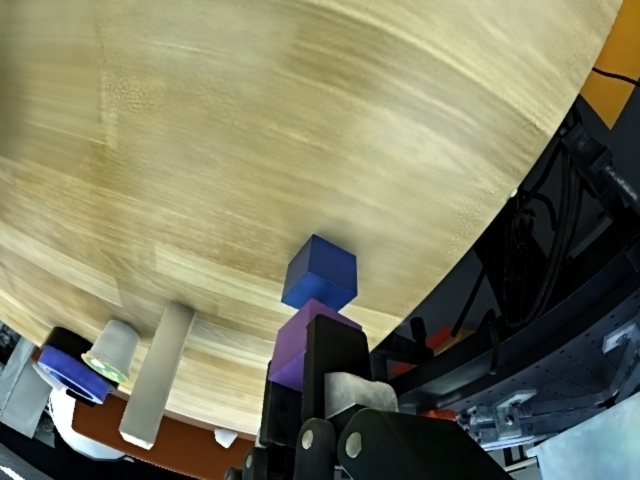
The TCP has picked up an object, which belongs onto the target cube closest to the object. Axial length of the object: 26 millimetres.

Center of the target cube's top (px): (318, 299)
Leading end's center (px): (319, 328)
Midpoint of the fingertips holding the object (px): (314, 348)
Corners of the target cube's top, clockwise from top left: (308, 271), (358, 295), (326, 322), (279, 302)
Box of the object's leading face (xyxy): [277, 296, 362, 354]
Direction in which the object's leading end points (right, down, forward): [0.06, -0.52, 0.85]
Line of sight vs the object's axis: 49°
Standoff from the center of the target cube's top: 15.0 mm
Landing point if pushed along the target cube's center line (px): (321, 300)
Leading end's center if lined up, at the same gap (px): (315, 327)
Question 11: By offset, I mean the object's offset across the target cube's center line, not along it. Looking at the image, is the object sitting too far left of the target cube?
No
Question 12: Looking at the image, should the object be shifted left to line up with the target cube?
Yes
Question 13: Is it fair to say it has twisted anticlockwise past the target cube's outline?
No
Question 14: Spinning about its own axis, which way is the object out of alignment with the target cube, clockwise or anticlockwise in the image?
It's out clockwise.
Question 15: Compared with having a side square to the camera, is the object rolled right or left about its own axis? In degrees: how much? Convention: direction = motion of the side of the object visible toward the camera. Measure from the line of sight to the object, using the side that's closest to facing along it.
Right, 33°
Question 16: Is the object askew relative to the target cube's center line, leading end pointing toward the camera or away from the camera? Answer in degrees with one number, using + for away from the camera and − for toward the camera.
8
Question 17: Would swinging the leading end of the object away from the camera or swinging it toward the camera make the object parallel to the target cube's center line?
Toward
